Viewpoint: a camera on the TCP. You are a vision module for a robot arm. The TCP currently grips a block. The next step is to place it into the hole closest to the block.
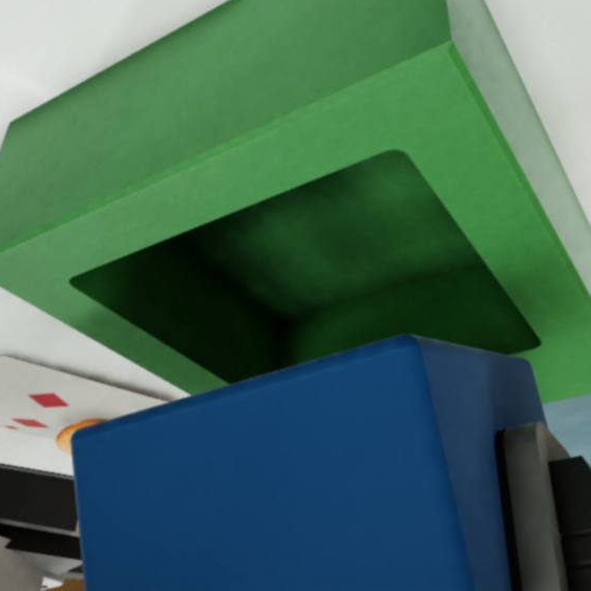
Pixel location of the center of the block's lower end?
[322, 389]
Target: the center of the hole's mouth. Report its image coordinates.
[321, 315]
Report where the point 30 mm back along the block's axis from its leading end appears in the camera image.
[354, 560]
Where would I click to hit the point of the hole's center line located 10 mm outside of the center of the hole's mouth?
[320, 362]
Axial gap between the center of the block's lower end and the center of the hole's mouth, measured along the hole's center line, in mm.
14.7 mm
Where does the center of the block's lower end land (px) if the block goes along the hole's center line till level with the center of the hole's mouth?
[322, 321]
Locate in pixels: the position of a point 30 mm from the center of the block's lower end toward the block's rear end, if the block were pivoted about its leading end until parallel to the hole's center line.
[319, 560]
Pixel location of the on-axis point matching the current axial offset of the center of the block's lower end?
[320, 385]
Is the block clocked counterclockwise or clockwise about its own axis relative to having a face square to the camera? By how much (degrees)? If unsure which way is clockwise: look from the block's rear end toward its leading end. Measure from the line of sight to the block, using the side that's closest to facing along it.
counterclockwise, 29 degrees
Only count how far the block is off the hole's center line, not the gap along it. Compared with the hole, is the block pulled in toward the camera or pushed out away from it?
Pushed out
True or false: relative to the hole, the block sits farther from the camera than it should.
True
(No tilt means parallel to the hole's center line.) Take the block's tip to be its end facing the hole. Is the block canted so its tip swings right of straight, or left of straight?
Left
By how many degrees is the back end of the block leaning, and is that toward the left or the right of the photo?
12°, toward the right.
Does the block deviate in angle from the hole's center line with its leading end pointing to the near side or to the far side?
near side
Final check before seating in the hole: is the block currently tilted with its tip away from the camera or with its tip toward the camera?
It is tilted with its tip 18° toward the camera.
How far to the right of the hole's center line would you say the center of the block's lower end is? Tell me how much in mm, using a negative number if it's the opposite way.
0.3
